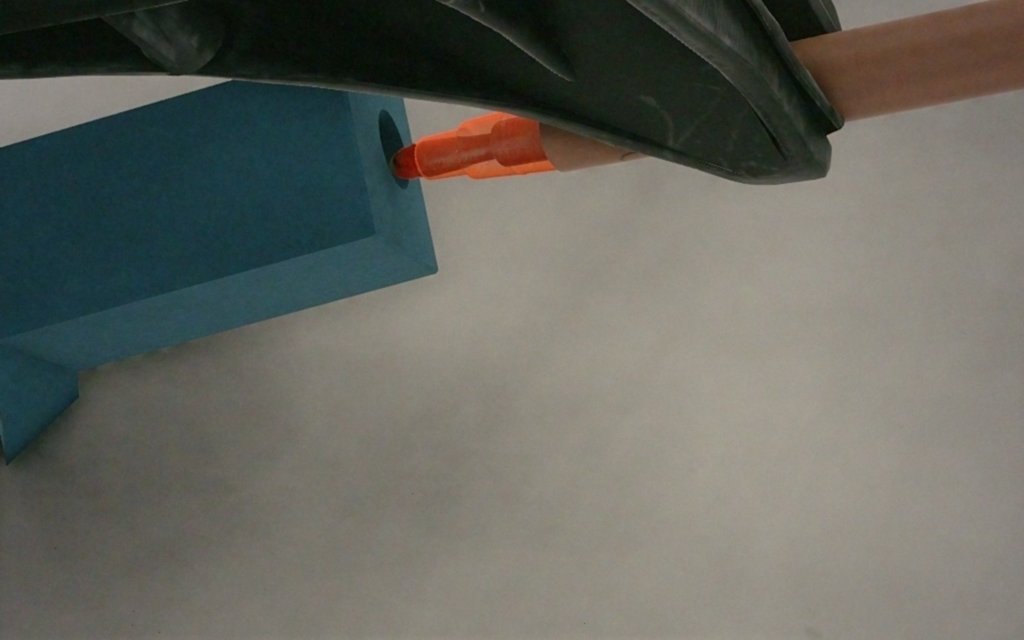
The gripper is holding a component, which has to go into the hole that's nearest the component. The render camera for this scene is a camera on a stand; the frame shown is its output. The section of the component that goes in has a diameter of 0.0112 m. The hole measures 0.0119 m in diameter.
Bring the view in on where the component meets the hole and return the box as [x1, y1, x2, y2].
[320, 20, 620, 320]
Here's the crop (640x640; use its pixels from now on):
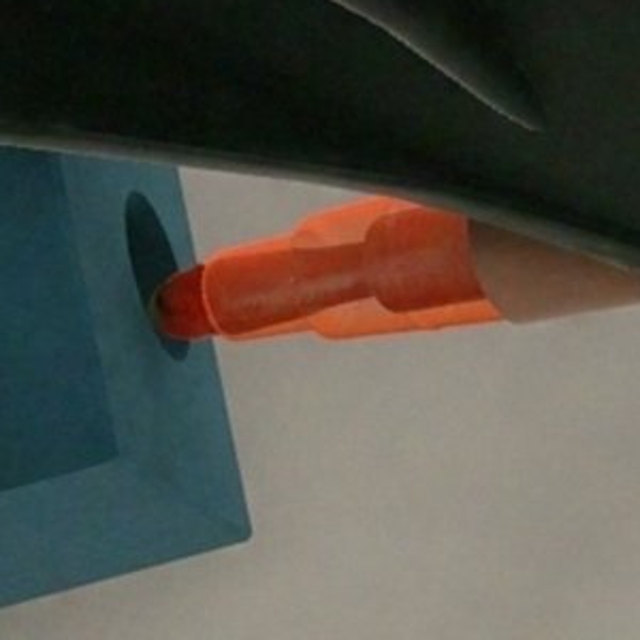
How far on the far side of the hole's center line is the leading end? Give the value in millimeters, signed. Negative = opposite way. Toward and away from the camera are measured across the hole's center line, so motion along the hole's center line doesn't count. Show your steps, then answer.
Leading end at [150, 314], hole at [157, 276]
Gap along the axis ≈ 0.6 mm
Pushed straight in, it lands at [141, 317]
Its miss has a component of 26.8 px towards the camera
Scale that way ≈ 3.86 px/mm
Offset = 26.8 / 3.86 = 6.9 mm
Answer: -6.9
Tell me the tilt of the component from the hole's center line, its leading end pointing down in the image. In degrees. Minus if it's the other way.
-4
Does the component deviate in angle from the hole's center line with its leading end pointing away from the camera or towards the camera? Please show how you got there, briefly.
If it were straight, the component would be seen about 75° from end-on
It's seen about 60° from end-on
Its back end leans 75 - 60 = 15° towards the camera, so its leading end points away from the camera
Answer: away
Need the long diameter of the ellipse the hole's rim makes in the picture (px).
178
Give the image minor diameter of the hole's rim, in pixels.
45
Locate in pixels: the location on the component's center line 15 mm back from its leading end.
[348, 275]
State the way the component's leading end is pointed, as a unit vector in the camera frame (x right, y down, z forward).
[-0.87, 0.15, 0.47]
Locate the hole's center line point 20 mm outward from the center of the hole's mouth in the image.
[439, 196]
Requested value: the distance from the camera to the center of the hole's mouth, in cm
45.6 cm
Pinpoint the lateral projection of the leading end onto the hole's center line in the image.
[166, 273]
